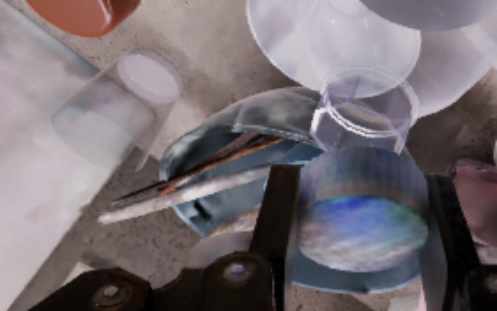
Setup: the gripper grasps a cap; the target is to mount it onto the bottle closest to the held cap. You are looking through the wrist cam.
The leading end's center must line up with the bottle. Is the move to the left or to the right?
Left
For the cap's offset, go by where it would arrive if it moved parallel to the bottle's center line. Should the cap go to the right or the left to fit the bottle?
It should go to the left.
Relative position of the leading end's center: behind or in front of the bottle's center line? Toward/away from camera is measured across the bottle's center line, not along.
In front
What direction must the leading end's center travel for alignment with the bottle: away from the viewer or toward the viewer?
Away
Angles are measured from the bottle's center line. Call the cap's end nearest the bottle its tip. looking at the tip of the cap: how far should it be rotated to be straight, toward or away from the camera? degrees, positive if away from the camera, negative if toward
-5°
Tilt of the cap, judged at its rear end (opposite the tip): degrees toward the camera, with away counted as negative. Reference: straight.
5°
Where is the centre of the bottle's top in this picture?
(356, 137)
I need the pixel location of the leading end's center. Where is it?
(361, 189)
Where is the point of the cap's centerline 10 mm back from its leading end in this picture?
(360, 223)
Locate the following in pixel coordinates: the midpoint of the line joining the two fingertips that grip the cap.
(359, 202)
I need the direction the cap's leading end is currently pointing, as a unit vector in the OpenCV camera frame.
[0.01, -0.69, 0.72]
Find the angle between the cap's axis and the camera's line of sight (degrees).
52°
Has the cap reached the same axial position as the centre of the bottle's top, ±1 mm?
No
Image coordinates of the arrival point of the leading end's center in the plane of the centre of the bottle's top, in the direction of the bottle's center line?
(377, 138)
